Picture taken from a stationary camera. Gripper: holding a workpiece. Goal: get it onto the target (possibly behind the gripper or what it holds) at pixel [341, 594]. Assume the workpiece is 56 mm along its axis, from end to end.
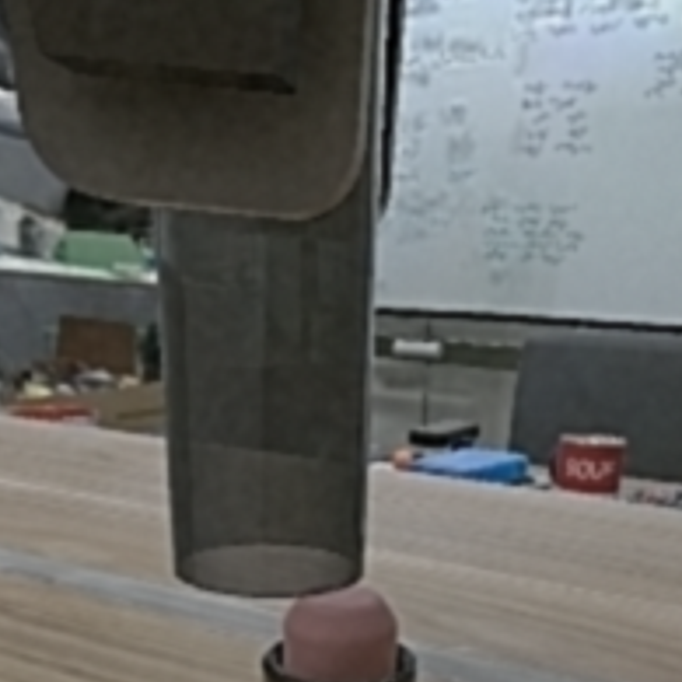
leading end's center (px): (270, 568)
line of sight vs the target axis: 71 degrees
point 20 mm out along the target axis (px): (344, 379)
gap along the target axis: 2.2 mm
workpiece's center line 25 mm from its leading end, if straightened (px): (263, 284)
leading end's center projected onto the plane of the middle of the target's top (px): (270, 590)

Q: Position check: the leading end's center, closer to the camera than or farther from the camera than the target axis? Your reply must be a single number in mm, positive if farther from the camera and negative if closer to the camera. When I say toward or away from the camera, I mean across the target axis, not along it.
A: 1.2
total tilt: 1 degree
